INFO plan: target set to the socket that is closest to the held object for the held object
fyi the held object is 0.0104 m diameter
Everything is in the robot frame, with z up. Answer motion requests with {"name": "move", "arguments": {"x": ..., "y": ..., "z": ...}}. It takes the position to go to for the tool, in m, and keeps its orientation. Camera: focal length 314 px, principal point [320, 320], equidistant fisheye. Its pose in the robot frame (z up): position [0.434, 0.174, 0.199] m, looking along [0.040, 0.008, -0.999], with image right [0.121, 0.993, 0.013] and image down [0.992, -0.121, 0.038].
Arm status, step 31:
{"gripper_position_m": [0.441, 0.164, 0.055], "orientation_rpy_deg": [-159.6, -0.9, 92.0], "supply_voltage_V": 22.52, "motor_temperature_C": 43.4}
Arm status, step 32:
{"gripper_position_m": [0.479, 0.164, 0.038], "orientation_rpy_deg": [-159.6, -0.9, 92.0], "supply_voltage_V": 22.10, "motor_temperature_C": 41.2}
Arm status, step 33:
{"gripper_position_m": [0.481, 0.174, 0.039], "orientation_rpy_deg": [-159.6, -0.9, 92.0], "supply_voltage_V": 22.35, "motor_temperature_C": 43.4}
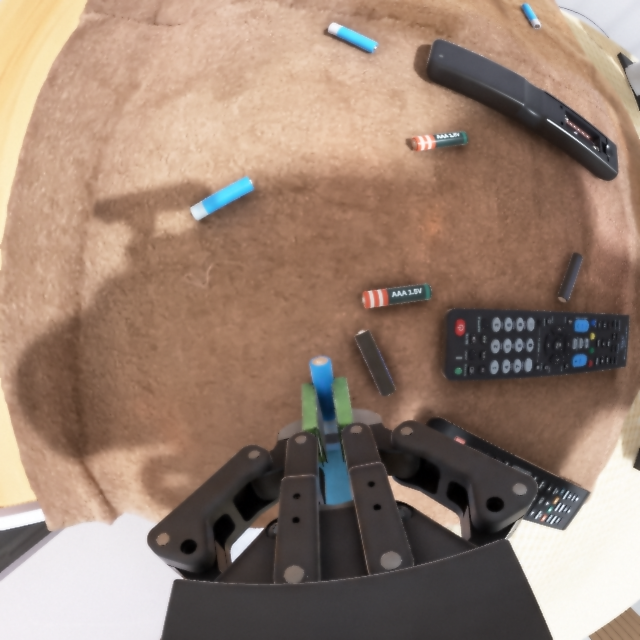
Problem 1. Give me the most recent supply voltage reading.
22.35 V

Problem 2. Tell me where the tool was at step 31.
[0.441, 0.164, 0.055]
